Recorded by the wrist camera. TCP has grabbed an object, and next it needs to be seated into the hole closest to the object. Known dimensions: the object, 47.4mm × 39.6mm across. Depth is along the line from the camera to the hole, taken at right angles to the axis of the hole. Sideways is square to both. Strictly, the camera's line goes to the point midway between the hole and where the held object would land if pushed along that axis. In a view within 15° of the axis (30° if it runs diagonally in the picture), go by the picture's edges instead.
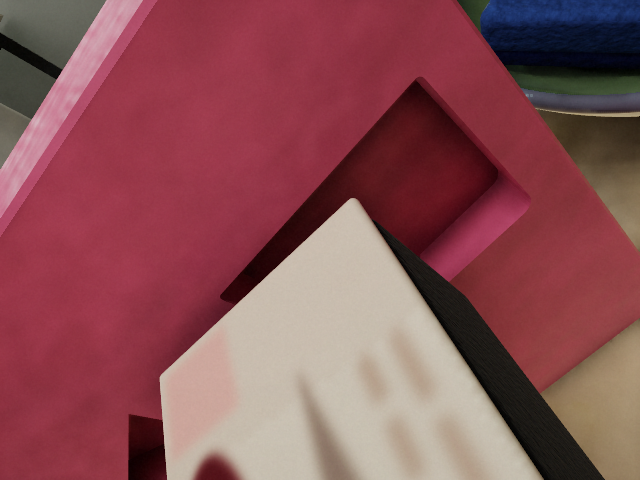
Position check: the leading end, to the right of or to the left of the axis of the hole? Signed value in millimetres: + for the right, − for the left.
-19

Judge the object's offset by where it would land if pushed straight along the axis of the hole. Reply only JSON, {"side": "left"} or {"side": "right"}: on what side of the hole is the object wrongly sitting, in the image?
{"side": "left"}

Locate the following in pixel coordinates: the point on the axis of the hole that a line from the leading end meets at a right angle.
(404, 271)

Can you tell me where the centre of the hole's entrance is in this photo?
(387, 246)

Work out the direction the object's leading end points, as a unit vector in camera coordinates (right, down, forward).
[-0.31, -0.61, 0.73]

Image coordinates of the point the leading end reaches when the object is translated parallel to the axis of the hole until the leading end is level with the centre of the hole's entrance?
(309, 302)

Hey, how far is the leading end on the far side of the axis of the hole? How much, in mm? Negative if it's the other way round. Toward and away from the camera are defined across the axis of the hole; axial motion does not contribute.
4

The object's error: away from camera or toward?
Away from the camera.

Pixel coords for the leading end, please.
(321, 329)

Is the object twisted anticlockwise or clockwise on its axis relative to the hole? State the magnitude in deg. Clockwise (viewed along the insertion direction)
4° clockwise

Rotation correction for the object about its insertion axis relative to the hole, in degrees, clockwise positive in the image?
-4

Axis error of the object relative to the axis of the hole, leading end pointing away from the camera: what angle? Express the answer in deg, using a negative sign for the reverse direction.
-1

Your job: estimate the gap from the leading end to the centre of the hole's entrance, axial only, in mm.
7

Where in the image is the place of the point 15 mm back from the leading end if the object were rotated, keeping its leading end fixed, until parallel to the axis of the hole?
(349, 395)
